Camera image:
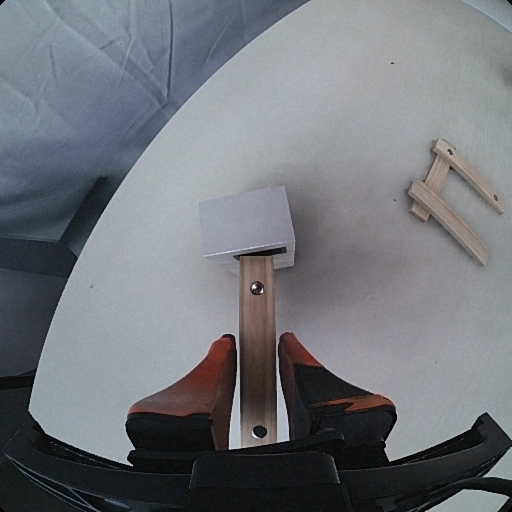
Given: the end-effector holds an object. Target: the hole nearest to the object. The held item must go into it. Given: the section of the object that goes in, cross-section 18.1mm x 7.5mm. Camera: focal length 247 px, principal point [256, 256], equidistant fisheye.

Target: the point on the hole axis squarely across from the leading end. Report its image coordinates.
[261, 257]

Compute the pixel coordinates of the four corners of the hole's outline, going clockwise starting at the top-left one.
[237, 255], [281, 247], [282, 252], [241, 259]

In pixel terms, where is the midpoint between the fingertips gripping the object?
[257, 349]

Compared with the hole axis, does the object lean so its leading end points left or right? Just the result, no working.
Right

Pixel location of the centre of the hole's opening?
[260, 254]

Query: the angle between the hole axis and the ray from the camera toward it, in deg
78°

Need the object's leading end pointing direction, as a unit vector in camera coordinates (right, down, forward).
[-0.01, -0.93, 0.36]

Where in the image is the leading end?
[256, 258]

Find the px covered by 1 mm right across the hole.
1.8

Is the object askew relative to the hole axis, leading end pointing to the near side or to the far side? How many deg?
Far side, 9°

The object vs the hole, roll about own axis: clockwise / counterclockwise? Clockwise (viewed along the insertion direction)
Clockwise

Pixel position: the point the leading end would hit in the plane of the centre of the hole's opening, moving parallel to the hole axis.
[255, 254]

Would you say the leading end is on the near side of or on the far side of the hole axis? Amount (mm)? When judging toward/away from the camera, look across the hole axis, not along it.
Can't tell exactly from this view: somewhere between 10.0 mm to the near side and 2.0 mm to the far side. I'd look again from closer, or from another side.

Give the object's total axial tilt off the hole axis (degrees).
12°
